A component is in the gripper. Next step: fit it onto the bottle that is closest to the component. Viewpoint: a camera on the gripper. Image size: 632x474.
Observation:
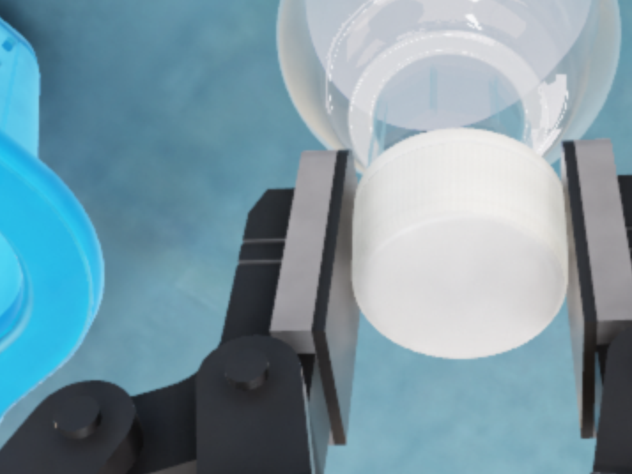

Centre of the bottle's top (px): (449, 183)
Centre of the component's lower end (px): (460, 209)
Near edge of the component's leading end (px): (459, 125)
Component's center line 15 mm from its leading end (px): (459, 282)
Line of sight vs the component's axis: 41.6°
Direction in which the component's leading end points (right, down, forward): [0.02, -0.68, 0.74]
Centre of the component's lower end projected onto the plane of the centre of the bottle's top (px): (459, 197)
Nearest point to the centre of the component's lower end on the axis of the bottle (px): (449, 195)
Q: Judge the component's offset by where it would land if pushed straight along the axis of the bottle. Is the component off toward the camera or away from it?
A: away
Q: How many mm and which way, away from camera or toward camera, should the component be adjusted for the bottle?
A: 2.6 mm toward the camera.
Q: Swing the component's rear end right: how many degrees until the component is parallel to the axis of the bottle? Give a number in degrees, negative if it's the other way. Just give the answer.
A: +0.9
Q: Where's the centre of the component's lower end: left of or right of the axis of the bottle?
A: Right
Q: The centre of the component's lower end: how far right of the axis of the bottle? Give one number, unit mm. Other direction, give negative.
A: +1.5
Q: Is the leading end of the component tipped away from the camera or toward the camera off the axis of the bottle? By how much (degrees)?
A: Toward, 7.4°
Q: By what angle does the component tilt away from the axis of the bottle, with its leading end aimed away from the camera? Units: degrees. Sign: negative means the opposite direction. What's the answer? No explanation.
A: -7.4
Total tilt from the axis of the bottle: 7.5°
